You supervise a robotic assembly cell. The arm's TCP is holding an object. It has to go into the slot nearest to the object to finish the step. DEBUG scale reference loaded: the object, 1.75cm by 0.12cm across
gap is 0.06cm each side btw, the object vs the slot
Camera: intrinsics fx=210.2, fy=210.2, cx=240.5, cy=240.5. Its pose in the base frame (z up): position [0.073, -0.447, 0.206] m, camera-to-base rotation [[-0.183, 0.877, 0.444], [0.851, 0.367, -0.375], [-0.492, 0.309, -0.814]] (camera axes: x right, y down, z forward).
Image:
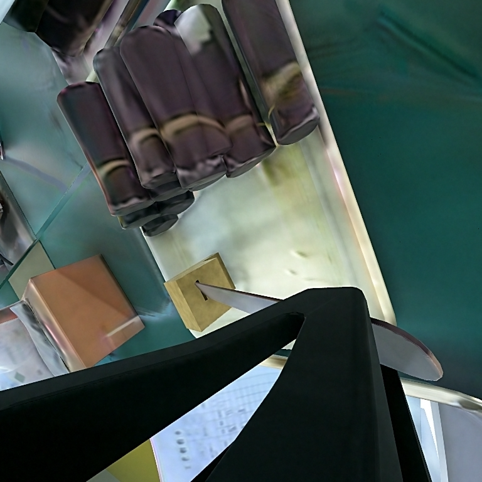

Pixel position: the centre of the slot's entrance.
(201, 290)
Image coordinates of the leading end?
(200, 289)
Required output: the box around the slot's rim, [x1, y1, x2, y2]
[195, 279, 207, 300]
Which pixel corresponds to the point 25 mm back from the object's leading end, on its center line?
(210, 292)
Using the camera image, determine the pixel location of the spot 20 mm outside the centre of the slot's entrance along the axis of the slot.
(213, 289)
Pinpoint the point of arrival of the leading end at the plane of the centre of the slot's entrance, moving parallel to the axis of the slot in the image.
(196, 290)
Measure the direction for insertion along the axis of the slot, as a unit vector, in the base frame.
[0.64, -0.71, -0.28]
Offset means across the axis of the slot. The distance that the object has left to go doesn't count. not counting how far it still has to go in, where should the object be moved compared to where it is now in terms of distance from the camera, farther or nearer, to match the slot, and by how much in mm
farther, 5.1 mm
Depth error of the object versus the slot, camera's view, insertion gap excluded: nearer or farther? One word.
nearer
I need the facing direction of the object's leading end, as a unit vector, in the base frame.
[0.58, -0.66, -0.47]
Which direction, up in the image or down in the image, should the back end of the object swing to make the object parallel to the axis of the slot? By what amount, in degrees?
6 deg up
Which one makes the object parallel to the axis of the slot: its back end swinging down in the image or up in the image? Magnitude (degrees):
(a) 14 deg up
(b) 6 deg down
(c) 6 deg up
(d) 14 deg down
c
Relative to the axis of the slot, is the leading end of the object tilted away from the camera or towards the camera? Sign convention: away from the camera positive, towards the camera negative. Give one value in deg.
10
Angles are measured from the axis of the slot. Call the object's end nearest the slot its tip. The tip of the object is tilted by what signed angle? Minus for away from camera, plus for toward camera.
-10°
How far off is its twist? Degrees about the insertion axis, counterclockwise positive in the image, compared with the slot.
+18
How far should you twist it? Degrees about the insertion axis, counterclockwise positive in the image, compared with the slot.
-18
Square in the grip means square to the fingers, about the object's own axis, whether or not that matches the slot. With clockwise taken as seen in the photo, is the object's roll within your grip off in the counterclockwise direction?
Yes
